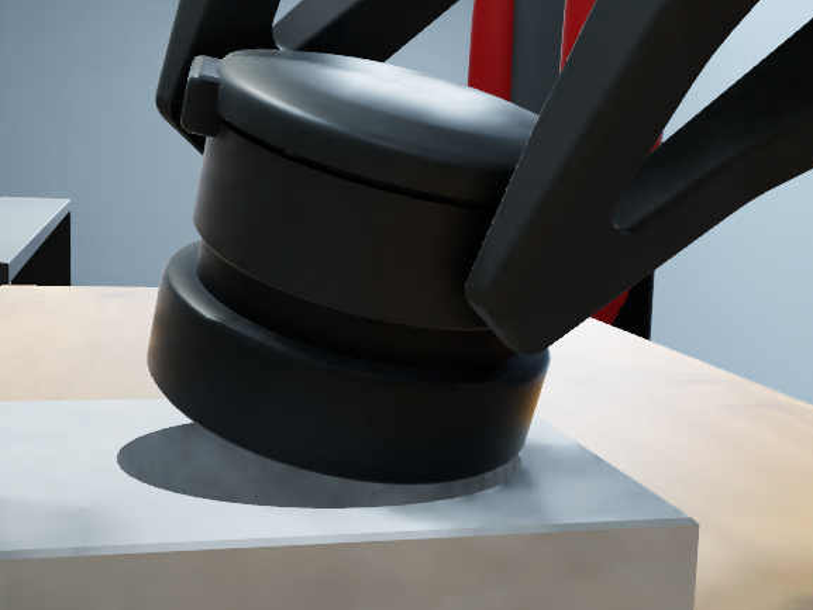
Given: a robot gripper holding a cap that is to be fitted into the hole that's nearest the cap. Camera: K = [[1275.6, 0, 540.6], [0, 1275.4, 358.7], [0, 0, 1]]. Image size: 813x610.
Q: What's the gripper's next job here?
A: Swing the cap's top 10.6 degrees left and 13.0 degrees farther from the camera, pivoting on its bottom. Shift the cap 1.8 mm left and 3.0 mm closer to the camera. Then guide it straight in.
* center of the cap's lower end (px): (341, 393)
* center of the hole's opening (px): (323, 453)
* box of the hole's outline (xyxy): [116, 413, 520, 508]
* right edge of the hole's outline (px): (523, 455)
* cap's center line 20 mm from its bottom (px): (378, 232)
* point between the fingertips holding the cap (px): (335, 230)
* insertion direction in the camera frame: [-0.05, 0.99, 0.16]
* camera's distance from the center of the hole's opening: 14.9 cm
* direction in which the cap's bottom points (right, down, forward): [-0.26, 0.91, 0.34]
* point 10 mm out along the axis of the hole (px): (325, 367)
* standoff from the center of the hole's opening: 6.4 mm
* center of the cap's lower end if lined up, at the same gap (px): (324, 398)
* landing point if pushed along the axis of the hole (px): (339, 447)
